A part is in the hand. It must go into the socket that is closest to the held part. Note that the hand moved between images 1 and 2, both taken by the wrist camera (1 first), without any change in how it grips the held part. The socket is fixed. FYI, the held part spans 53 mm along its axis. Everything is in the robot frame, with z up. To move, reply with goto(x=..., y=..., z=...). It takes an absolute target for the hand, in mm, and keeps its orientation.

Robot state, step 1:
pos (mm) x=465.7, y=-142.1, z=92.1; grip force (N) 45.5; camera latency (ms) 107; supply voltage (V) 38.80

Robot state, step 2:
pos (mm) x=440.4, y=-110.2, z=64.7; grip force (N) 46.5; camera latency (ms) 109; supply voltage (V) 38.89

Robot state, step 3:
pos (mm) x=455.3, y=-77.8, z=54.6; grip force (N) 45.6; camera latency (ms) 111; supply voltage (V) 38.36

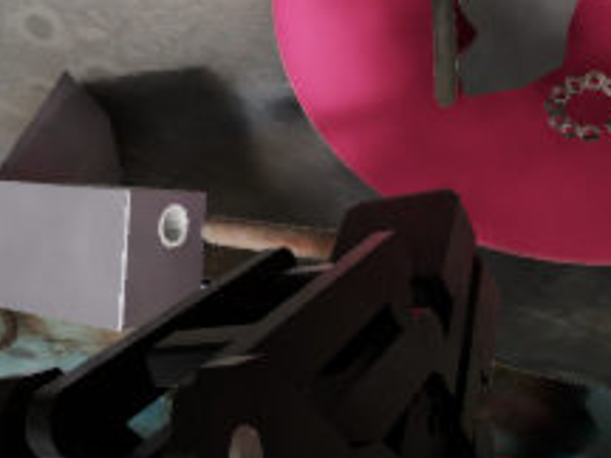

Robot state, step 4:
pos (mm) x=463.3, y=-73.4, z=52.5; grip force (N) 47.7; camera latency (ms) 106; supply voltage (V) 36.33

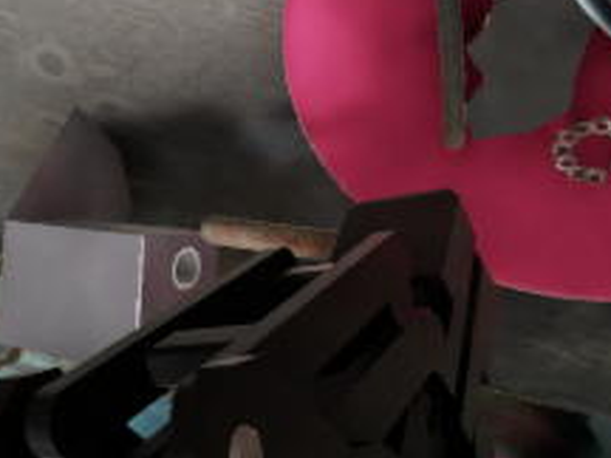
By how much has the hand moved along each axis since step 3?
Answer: x=8.0, y=4.4, z=-2.1
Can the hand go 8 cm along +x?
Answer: goto(x=543.3, y=-73.4, z=52.5)
